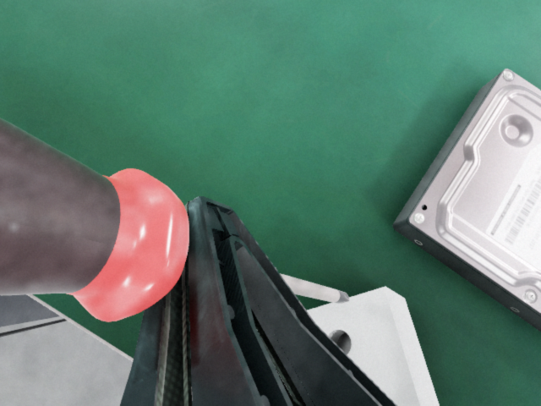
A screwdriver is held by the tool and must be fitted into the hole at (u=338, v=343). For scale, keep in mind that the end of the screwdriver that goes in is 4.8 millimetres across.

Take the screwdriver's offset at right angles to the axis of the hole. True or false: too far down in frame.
False
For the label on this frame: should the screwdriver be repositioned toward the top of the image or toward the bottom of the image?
Bottom
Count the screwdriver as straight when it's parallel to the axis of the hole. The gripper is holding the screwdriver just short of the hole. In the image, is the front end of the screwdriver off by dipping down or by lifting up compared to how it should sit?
up
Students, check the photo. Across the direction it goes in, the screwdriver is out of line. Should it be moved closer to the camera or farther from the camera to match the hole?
Farther
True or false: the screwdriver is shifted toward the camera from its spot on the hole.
True
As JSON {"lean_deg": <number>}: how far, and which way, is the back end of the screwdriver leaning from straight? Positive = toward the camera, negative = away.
{"lean_deg": -2}
